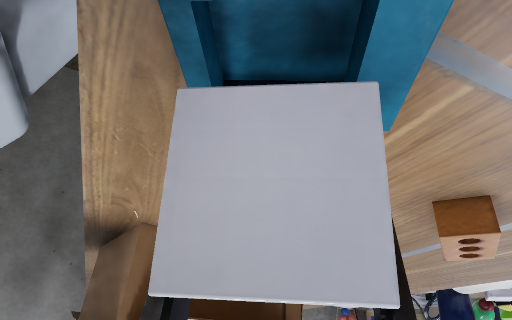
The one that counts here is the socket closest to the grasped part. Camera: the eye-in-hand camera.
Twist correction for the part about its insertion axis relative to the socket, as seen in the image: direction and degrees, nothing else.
clockwise 3°
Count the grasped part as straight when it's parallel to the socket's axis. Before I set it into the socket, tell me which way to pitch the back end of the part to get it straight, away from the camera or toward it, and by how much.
Toward the camera by 9°
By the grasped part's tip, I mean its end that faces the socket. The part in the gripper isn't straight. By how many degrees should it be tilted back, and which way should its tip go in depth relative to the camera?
9°, tip away from the camera
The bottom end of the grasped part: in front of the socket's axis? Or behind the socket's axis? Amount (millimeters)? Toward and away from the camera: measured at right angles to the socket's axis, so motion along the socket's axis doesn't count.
In front, 0.1 mm
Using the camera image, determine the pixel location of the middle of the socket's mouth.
[282, 68]
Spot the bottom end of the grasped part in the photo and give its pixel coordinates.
[280, 128]
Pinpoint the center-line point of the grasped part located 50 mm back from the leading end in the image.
[277, 253]
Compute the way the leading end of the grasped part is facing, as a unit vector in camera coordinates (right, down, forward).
[0.04, -0.94, 0.35]
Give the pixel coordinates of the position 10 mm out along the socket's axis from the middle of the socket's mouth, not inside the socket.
[281, 85]
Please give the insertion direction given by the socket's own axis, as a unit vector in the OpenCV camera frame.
[0.07, -0.87, 0.49]
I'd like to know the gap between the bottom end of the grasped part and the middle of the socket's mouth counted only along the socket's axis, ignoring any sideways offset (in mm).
33.3 mm
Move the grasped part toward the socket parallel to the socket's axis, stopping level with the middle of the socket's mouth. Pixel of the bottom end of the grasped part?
[282, 68]
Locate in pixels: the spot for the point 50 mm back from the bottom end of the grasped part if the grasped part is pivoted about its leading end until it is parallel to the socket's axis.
[275, 249]
